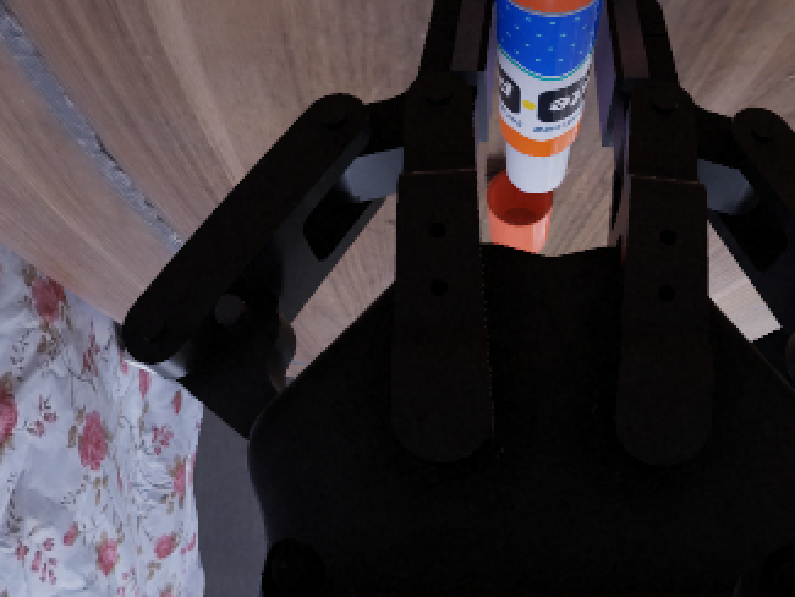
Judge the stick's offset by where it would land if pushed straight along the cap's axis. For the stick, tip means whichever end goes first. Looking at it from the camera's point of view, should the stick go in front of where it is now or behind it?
front

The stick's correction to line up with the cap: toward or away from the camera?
Toward

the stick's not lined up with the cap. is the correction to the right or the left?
to the left

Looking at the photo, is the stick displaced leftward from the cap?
No

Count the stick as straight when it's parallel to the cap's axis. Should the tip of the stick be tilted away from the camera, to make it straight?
No
